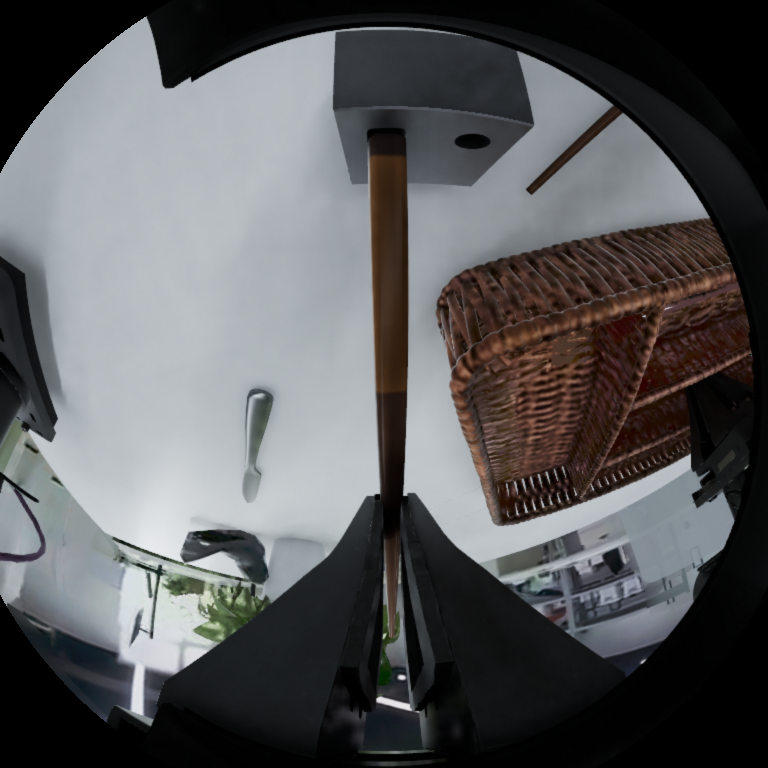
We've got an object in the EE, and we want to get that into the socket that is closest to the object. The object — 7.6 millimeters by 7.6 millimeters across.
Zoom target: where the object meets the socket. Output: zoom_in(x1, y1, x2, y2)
zoom_in(330, 80, 500, 250)
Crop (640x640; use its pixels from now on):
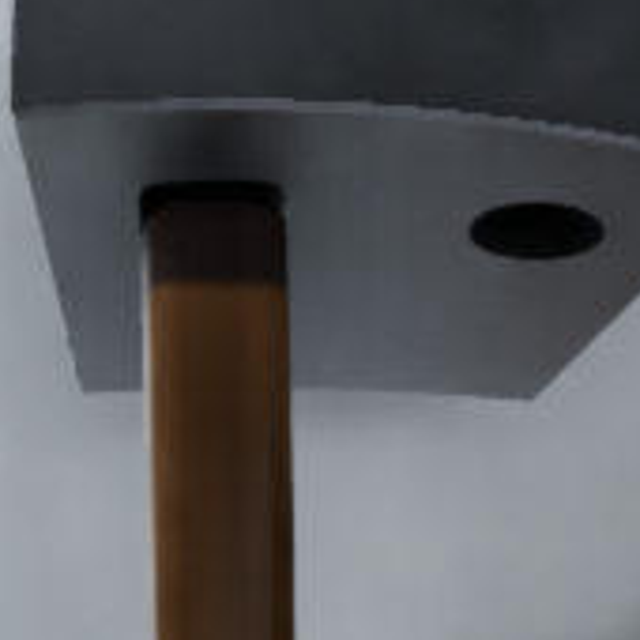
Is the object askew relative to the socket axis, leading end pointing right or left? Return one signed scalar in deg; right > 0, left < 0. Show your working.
Leading end at (211, 221)
10 mm back along its center line: (215, 379)
If it were straight, that would be at (217, 374)
The difference has a component of 2.7 px left
At about 18.55 px/mm, that's 2.7 / 18.55 = 0.1 mm
Its rear end leans asin(0.1 / 10) = 1° that way, so its leading end points right
=> 1
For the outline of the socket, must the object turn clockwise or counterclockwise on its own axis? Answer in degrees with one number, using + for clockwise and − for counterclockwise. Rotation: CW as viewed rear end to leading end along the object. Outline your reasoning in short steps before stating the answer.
Across its leading end, its midline runs from (143, 220) to (279, 224)
Matched to the socket, that would run from (143, 222) to (280, 222)
So it's rolled about 5° clockwise
=> -5
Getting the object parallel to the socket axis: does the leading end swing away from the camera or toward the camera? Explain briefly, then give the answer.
If it were straight, the object would be seen about 61° from end-on
It's seen about 68° from end-on
Its rear end leans 68 - 61 = 7° away from the camera, so its leading end points toward the camera
=> away
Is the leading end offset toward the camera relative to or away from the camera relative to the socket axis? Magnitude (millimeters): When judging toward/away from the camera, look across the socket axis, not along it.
toward, 2.3 mm
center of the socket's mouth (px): (211, 213)
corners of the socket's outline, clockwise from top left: (137, 182), (289, 181), (276, 243), (141, 244)
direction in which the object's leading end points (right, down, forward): [-0.02, -0.91, -0.41]
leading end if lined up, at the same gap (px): (212, 238)
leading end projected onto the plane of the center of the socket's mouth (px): (210, 195)
